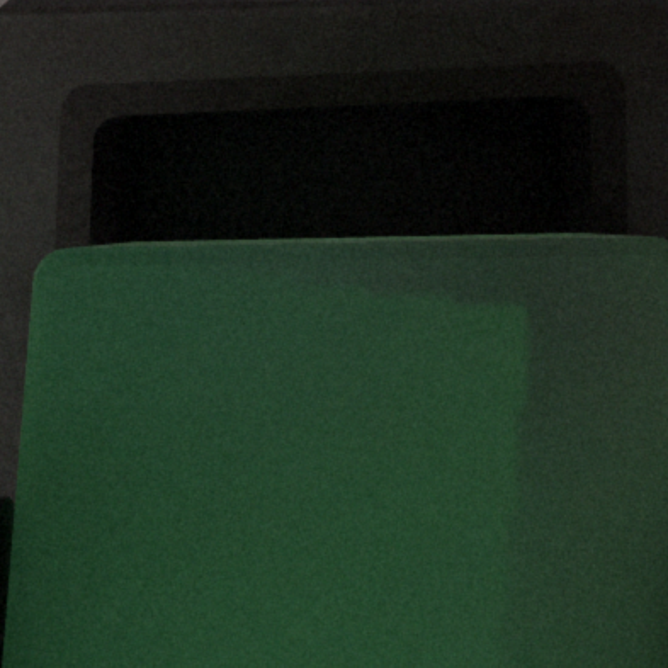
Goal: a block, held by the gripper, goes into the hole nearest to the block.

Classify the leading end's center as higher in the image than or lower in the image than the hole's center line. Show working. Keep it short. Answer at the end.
Leading end at (338, 474), hole at (332, 345)
Gap along the axis ≈ 3.1 mm
Pushed straight in, it lands at (338, 467)
Its miss has a component of 122.5 px toward the bottom of the picture
Scale that way ≈ 8.94 px/mm
Offset = 122.5 / 8.94 = 13.7 mm
Final answer: Lower

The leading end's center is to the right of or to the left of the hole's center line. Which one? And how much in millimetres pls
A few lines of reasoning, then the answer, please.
Leading end at (338, 474), hole at (332, 345)
Gap along the axis ≈ 3.1 mm
Pushed straight in, it lands at (338, 467)
Its miss has a component of 5.8 px to the right
Scale that way ≈ 9.06 px/mm
Offset = 5.8 / 9.06 = 0.6 mm
Final answer: 0.6 mm right

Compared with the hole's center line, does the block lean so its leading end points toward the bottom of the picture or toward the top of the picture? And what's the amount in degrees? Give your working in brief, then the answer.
Leading end at (338, 474)
50 mm back along its center line: (341, 566)
If it were straight, that would be at (346, 623)
The difference has a component of 56.1 px toward the top of the picture
At about 12.08 px/mm, that's 56.1 / 12.08 = 4.6 mm
Its tail end leans asin(4.6 / 50) = 5° that way, so its leading end points toward the bottom of the picture
Final answer: 5° down

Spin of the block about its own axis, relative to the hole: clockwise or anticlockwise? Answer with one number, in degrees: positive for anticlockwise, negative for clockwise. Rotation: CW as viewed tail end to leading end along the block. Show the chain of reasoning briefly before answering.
Across its leading end, its midline runs from (77, 475) to (597, 473)
Matched to the hole, that would run from (77, 483) to (597, 465)
So it's rolled about 2° clockwise
Final answer: -2
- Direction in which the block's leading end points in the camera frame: [-0.02, 0.02, 1.00]
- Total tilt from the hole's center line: 5°
